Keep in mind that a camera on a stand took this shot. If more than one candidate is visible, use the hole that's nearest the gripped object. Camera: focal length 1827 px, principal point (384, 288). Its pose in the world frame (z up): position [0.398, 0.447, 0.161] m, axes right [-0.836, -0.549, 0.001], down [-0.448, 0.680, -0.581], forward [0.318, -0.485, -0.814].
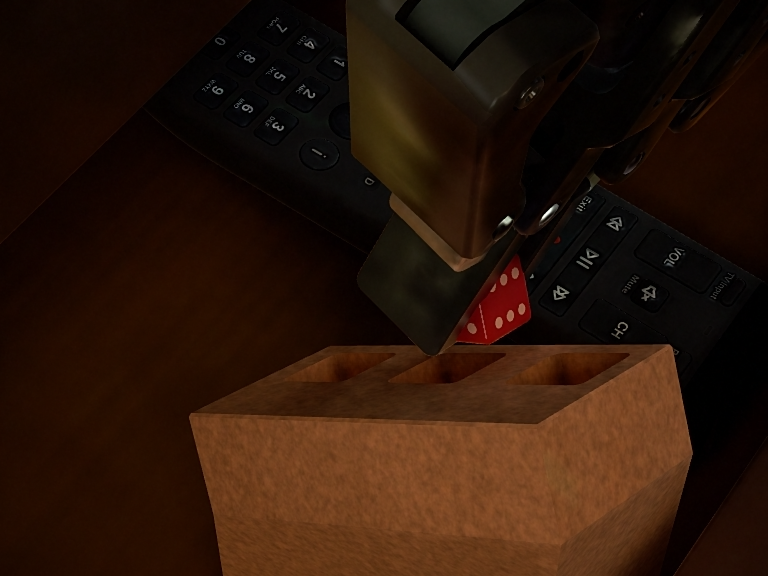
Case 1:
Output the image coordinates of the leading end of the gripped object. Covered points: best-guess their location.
(483, 331)
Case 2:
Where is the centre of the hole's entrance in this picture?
(447, 367)
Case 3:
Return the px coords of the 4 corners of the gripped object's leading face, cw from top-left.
(431, 342), (477, 315), (535, 320), (490, 348)
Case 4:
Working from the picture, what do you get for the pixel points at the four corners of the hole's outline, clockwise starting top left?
(383, 382), (440, 352), (511, 352), (454, 383)
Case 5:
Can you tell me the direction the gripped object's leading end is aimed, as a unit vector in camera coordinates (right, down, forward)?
[0.19, 0.94, 0.29]
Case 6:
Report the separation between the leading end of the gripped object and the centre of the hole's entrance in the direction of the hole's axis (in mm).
6 mm
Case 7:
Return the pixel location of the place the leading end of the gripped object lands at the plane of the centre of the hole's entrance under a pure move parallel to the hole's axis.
(490, 360)
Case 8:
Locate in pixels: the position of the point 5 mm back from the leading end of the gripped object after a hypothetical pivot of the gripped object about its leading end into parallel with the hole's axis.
(478, 305)
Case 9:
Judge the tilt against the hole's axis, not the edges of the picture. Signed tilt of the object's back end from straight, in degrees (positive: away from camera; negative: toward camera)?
-5°
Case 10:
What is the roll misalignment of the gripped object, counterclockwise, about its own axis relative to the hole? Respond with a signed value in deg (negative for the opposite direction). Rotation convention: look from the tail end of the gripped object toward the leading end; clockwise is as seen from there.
-1
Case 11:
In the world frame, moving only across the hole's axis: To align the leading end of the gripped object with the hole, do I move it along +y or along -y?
+y
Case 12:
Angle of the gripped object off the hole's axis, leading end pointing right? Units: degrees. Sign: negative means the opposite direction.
-1
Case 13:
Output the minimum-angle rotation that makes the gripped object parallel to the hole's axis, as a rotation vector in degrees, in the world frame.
[3, 4, 0]
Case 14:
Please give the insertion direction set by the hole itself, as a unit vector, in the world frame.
[-0.54, 0.43, -0.72]
